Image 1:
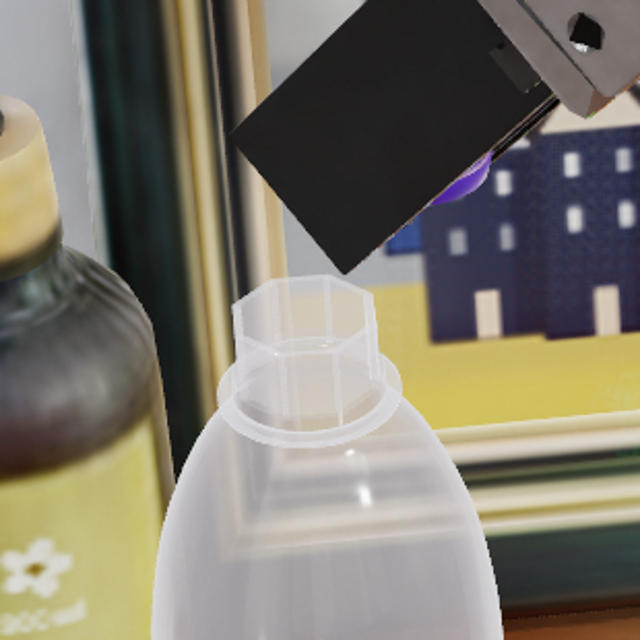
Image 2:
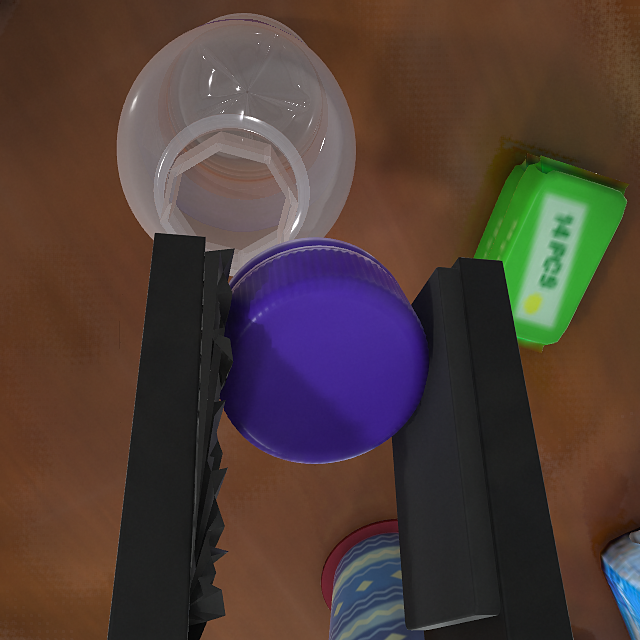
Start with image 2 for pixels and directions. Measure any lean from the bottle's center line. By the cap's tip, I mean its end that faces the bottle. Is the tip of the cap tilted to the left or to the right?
The tip is tilted to the left.
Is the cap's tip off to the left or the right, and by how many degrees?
The left, 4°
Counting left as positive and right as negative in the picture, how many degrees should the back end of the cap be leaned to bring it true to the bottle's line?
4°
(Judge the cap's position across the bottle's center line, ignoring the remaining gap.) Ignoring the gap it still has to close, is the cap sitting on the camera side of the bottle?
No
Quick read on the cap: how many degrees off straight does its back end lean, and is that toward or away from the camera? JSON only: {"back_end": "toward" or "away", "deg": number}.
{"back_end": "away", "deg": 4}
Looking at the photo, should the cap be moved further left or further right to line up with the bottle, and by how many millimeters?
Further left, 13 mm
